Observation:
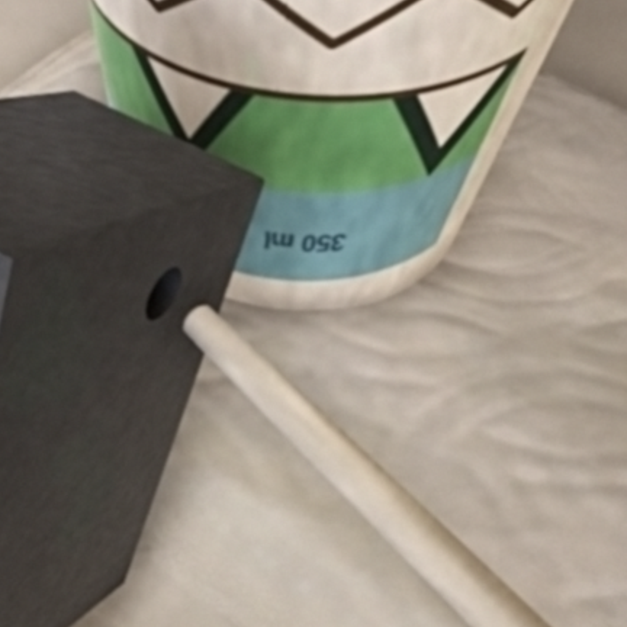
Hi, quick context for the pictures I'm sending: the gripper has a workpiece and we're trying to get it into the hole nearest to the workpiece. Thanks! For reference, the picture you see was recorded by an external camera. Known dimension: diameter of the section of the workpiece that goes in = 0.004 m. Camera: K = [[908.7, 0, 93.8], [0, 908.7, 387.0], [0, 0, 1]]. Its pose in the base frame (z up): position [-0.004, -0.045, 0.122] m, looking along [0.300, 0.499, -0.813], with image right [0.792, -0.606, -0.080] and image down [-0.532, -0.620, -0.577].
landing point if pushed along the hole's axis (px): (177, 306)
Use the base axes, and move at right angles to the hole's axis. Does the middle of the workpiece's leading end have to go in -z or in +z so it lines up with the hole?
+z
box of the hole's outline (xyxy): [145, 267, 181, 320]
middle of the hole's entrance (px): (163, 294)
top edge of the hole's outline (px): (178, 267)
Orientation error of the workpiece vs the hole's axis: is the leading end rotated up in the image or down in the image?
up
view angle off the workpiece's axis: 67 degrees
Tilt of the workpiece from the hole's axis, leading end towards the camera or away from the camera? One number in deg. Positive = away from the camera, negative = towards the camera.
+1
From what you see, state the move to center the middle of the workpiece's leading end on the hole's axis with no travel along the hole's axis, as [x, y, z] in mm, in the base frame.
[-2.1, -0.5, 3.9]
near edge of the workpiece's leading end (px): (186, 311)
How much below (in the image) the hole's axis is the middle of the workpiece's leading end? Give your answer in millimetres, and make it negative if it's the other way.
+0.4
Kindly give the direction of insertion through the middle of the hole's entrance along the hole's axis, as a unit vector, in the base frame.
[-0.22, 0.98, 0.00]
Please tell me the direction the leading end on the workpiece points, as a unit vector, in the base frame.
[-0.01, 0.99, 0.12]
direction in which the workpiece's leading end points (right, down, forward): [-0.62, -0.68, 0.40]
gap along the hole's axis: 2.0 mm
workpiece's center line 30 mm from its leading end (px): (416, 533)
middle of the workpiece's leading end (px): (192, 314)
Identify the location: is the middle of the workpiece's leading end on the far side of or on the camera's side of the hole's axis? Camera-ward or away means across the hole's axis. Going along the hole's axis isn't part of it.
far side
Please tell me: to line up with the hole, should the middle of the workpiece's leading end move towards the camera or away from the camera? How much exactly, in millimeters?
towards, 4.4 mm
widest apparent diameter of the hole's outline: 60 px
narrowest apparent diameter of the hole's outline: 24 px
